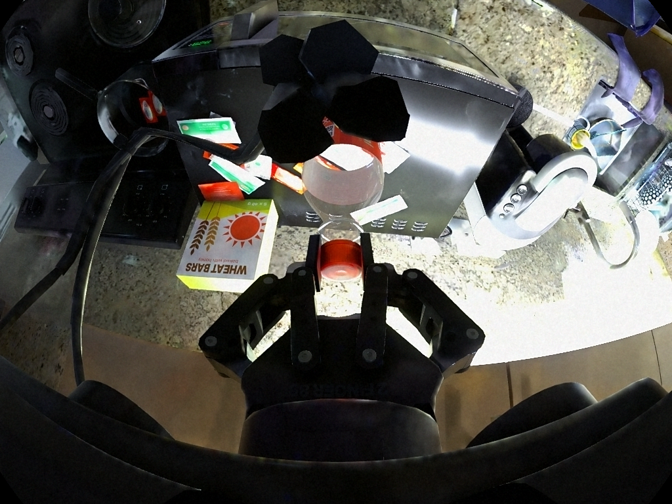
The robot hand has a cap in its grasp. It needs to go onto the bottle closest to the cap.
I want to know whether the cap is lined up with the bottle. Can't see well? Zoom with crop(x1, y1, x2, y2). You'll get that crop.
crop(310, 200, 410, 300)
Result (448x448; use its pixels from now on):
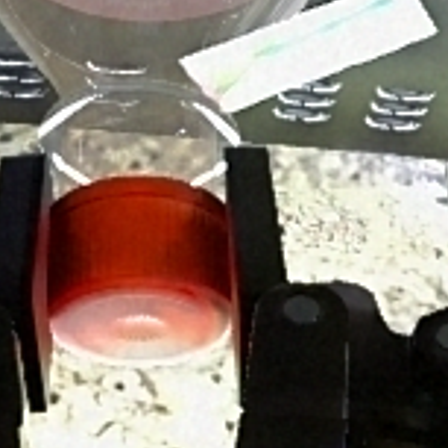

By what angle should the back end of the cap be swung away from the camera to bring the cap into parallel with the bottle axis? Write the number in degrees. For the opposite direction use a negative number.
-1

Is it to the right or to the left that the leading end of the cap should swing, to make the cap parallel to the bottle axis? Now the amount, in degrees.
Right, 1 deg

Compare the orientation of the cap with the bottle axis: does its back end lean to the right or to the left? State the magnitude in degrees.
Right, 1 deg

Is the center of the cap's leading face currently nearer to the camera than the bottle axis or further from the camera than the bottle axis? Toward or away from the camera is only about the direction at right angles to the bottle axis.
Nearer

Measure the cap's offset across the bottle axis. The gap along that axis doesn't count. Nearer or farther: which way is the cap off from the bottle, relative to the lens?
Nearer

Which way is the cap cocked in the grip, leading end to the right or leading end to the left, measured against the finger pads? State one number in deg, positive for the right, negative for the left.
1

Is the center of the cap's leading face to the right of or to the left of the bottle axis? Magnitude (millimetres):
0 mm

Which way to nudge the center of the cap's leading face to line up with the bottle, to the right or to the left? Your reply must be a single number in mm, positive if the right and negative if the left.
0
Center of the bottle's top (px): (139, 150)
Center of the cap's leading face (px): (139, 229)
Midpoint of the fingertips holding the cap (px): (136, 196)
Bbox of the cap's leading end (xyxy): [43, 175, 235, 276]
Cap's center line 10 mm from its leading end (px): (139, 286)
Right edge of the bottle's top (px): (240, 153)
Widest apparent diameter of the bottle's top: 202 px
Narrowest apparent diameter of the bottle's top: 119 px
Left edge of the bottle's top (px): (38, 147)
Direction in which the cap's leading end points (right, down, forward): [0.01, -0.85, 0.52]
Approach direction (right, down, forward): [0.03, -0.85, 0.53]

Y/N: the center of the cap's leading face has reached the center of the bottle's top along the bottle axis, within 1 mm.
No
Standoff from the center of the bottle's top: 17 mm
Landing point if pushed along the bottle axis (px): (141, 139)
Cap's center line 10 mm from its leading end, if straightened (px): (137, 286)
